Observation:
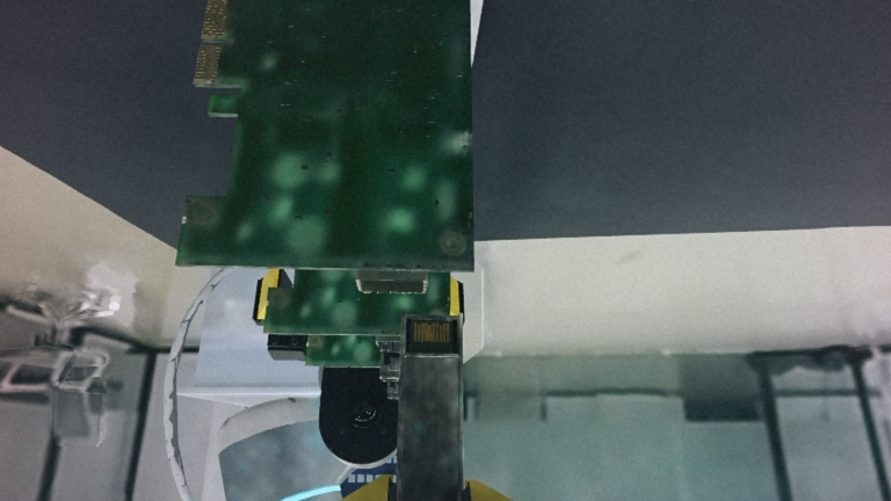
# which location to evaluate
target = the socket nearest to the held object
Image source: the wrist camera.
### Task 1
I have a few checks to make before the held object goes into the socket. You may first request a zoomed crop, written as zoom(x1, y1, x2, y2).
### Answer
zoom(290, 131, 660, 501)
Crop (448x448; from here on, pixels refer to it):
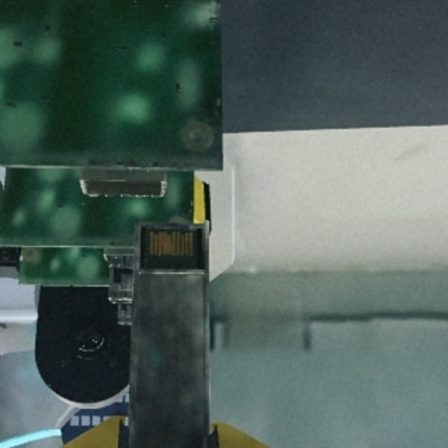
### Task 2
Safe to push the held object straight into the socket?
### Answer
Not yet. Turn the held object 2° counterclockwise, as seen from its back end. Move the held object 9.0 mm left and 3.8 mm to the near side. Then slide it straight in.
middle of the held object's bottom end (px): (171, 220)
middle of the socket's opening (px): (123, 188)
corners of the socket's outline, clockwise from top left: (83, 179), (162, 181), (161, 195), (87, 194)
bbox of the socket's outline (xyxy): [83, 179, 162, 195]
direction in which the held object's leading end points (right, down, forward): [0.00, -0.94, 0.34]
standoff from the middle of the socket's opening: 5.1 mm
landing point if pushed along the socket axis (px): (171, 194)
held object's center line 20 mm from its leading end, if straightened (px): (169, 330)
